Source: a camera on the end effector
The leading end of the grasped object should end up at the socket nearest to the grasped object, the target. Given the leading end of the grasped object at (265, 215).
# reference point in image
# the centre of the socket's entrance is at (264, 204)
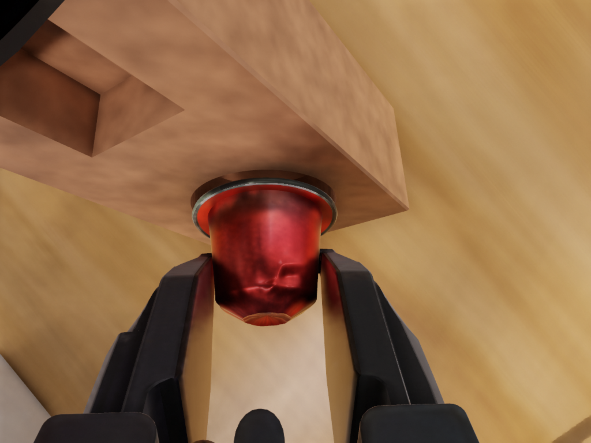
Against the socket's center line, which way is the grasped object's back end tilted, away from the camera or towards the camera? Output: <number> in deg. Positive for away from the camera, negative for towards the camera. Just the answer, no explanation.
-6

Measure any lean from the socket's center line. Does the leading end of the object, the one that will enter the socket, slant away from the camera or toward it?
away

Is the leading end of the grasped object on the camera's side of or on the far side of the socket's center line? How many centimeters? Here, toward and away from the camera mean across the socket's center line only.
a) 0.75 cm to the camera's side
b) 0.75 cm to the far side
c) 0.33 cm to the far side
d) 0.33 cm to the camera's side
d

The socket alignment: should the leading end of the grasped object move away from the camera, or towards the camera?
Away

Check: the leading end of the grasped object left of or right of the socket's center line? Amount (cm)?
0.03 cm right

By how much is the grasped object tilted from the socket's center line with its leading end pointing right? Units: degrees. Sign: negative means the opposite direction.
1

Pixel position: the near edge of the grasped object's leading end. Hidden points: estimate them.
(264, 175)

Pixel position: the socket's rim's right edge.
(335, 203)

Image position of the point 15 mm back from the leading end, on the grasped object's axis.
(266, 269)

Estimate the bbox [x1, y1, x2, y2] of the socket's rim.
[190, 169, 336, 231]

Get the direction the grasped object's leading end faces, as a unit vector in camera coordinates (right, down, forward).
[-0.05, -0.88, 0.47]

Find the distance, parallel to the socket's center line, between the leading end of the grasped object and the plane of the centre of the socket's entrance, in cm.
0.46 cm

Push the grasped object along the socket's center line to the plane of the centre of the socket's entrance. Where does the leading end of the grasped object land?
(265, 199)

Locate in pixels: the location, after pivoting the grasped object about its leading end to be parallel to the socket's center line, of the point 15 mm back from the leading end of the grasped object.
(267, 271)
